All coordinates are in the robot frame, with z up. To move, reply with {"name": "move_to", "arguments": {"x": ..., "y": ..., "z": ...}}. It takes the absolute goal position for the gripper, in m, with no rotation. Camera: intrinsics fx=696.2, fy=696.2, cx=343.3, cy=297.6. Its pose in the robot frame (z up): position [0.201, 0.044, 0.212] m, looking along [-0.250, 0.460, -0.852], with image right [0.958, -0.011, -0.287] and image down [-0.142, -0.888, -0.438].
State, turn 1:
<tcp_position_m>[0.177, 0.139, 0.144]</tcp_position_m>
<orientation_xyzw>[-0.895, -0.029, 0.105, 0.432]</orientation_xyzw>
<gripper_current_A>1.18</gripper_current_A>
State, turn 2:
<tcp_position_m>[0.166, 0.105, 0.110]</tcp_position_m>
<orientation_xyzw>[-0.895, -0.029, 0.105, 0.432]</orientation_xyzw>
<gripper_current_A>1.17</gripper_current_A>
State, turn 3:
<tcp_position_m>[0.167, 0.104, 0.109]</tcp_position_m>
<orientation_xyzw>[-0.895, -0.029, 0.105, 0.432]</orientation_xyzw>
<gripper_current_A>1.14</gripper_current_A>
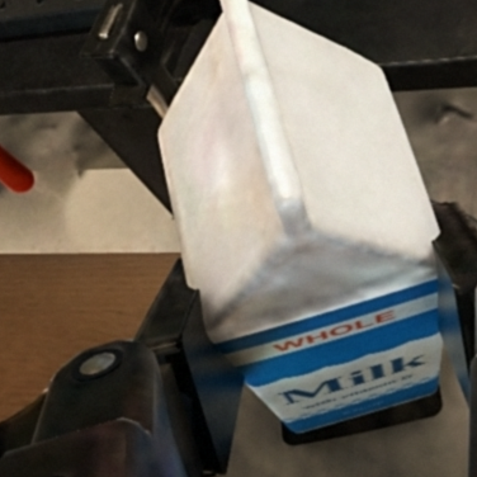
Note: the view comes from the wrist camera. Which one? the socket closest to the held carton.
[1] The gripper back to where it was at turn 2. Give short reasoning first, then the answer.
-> Now at [0.167, 0.104, 0.109]
Move by [-0.001, 0.001, 0.001]
x: 0.167 - 0.001 = 0.166
y: 0.104 + 0.001 = 0.105
z: 0.109 + 0.001 = 0.110
Answer: {"name": "move_to", "arguments": {"x": 0.166, "y": 0.105, "z": 0.110}}
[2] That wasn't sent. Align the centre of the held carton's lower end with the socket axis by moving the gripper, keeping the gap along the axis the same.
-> {"name": "move_to", "arguments": {"x": 0.167, "y": 0.103, "z": 0.109}}
